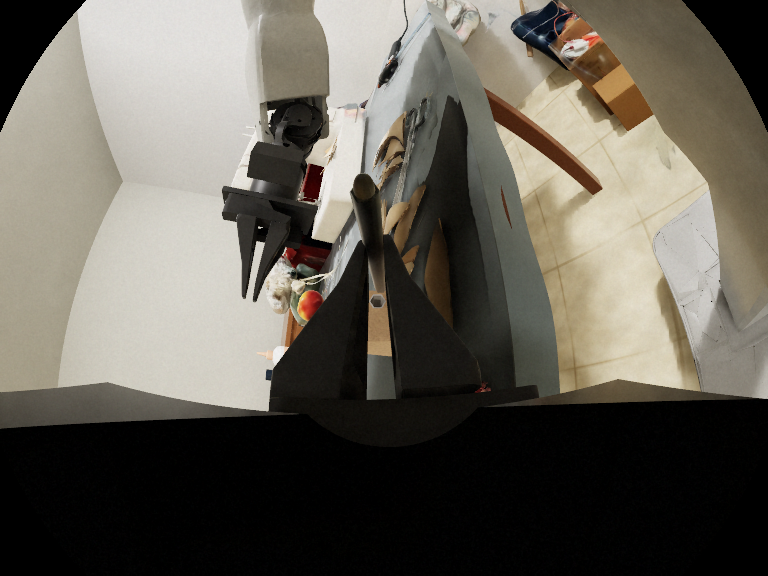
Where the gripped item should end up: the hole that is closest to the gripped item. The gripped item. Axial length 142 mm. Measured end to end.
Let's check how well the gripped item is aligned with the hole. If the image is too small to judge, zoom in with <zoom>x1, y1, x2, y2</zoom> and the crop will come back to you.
<zoom>320, 230, 420, 330</zoom>
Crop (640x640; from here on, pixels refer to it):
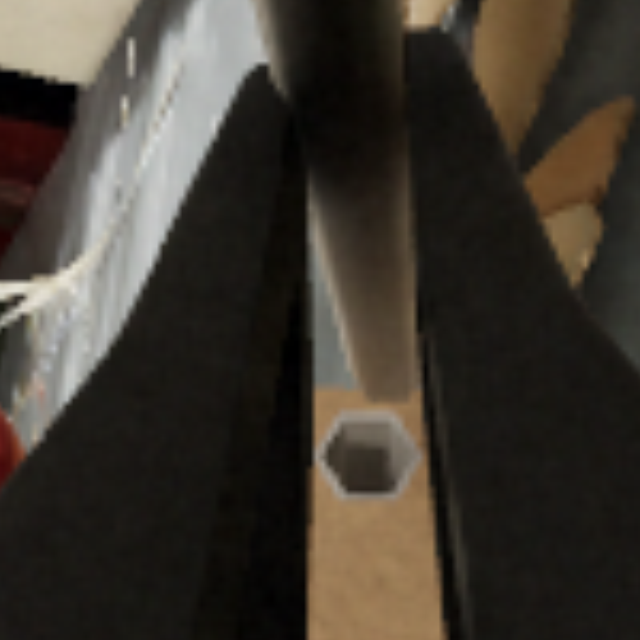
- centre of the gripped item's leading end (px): [388, 370]
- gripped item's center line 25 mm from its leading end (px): [379, 318]
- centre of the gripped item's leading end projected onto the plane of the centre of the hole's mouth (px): [383, 480]
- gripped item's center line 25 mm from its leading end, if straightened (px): [393, 250]
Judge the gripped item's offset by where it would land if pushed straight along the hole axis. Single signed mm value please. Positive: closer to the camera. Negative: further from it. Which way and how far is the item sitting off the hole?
3.5
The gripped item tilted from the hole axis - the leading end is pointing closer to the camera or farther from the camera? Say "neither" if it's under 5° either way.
farther
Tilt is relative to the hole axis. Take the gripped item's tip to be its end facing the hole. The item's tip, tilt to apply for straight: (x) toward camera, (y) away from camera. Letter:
x
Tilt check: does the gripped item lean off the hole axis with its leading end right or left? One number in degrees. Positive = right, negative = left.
3
